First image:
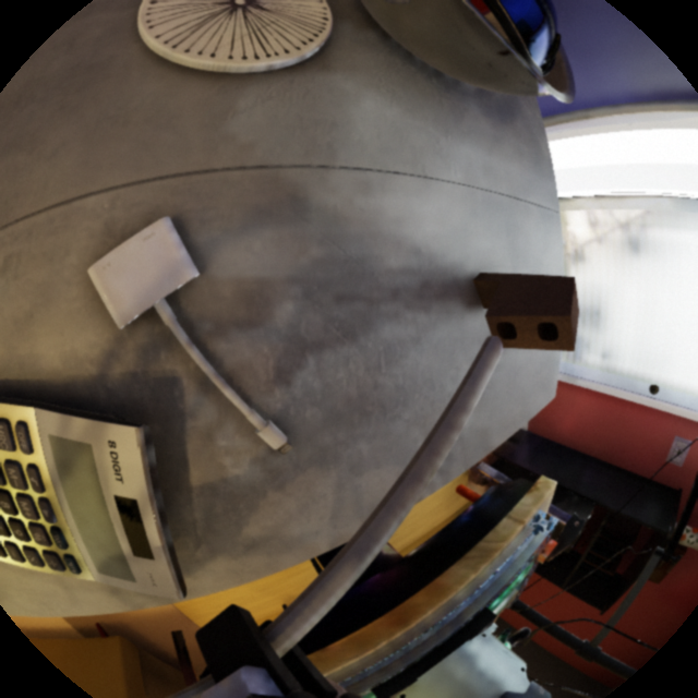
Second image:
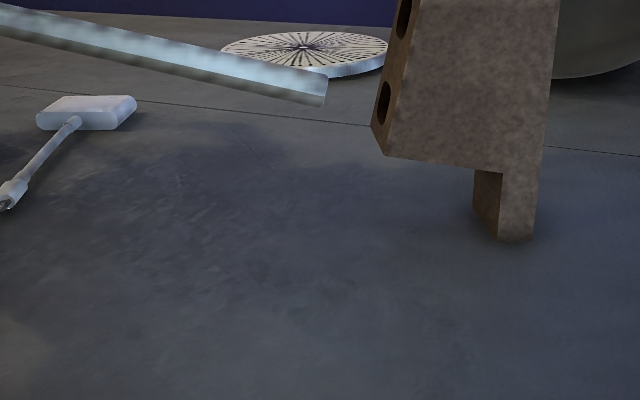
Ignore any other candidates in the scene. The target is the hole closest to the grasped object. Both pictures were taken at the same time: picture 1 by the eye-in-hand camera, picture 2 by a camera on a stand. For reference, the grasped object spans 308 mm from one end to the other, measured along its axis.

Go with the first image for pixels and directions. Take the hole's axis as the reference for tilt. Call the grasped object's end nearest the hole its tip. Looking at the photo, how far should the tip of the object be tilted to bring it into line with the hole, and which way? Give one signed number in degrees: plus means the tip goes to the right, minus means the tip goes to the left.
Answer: -4°
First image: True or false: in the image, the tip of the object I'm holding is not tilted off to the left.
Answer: True
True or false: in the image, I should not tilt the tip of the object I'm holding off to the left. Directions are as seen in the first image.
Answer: False
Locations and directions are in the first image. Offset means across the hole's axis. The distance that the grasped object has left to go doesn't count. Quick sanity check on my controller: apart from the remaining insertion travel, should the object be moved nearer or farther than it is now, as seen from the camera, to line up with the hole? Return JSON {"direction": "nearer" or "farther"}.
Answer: {"direction": "farther"}
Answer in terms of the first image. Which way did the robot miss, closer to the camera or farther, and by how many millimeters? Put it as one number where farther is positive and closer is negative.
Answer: -4.2 mm
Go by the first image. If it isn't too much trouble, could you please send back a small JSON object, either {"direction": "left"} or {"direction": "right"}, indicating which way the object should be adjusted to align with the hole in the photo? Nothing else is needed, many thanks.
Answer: {"direction": "right"}
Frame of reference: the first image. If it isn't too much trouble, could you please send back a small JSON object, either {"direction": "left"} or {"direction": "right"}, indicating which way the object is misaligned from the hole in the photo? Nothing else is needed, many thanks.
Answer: {"direction": "left"}
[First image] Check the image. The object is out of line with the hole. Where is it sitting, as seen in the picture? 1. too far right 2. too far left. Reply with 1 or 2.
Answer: 2
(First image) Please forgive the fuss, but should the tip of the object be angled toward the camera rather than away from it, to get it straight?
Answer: Yes
